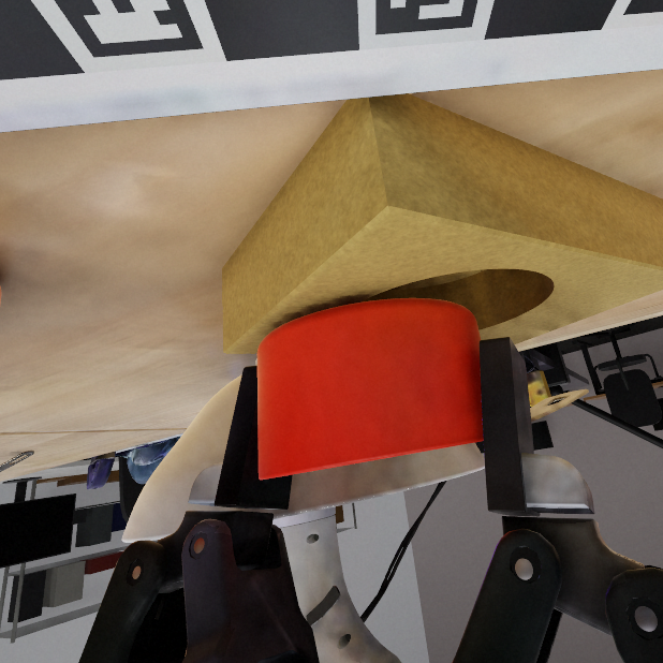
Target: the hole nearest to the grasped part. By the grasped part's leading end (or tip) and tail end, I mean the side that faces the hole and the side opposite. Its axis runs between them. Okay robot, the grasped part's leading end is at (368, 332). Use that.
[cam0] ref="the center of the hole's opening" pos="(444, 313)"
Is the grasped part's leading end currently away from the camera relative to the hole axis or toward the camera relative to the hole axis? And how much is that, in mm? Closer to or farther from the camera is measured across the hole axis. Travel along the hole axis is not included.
Toward, 1.6 mm
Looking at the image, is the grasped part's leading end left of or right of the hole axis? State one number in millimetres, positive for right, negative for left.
-22.8
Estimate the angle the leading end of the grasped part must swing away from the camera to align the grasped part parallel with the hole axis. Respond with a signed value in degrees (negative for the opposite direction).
0
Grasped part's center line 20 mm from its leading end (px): (378, 403)
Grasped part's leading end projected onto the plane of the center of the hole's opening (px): (367, 325)
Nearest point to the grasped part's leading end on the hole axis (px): (445, 319)
